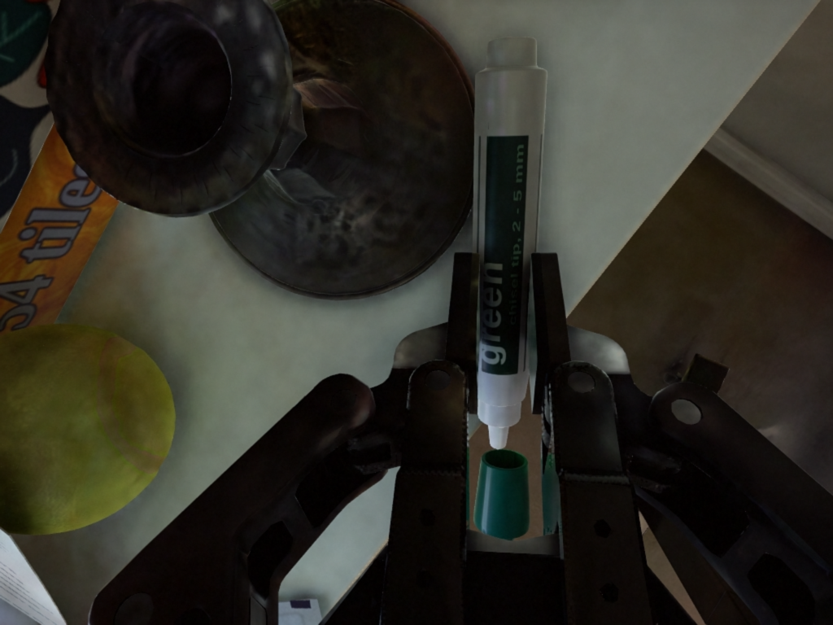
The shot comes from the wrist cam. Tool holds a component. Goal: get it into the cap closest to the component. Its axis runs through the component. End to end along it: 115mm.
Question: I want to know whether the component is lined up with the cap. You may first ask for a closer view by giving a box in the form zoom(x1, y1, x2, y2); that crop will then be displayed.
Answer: zoom(440, 340, 600, 500)
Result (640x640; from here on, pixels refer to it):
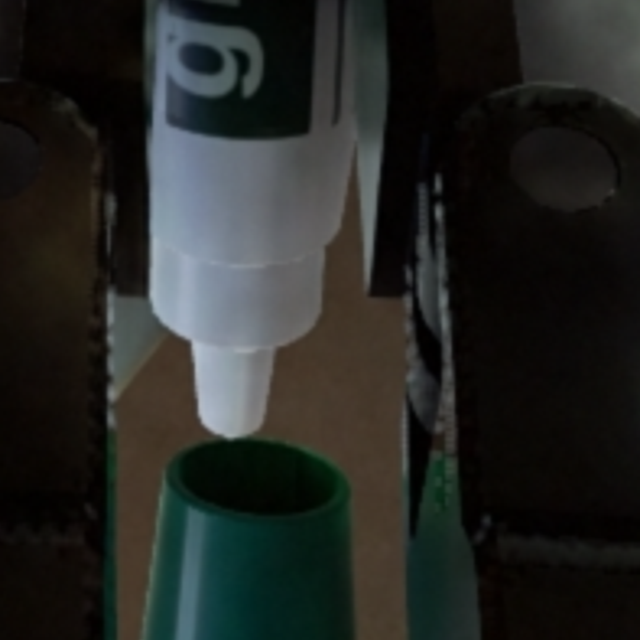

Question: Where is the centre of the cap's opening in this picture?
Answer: (257, 476)

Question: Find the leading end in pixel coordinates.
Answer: (230, 438)

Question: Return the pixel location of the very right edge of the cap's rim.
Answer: (339, 484)

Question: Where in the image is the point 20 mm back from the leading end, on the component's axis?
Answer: (238, 215)

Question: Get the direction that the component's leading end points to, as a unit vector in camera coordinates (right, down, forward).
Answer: [0.03, 0.93, 0.36]

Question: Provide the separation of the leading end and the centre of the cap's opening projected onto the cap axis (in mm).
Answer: 5 mm

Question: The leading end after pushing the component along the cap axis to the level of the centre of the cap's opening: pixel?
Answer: (227, 503)

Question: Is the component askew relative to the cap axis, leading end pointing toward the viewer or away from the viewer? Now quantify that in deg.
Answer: Away, 11°

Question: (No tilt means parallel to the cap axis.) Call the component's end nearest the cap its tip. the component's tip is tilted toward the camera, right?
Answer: no

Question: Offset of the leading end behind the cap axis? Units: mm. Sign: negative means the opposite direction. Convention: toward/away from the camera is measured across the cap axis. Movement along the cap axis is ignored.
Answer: -5
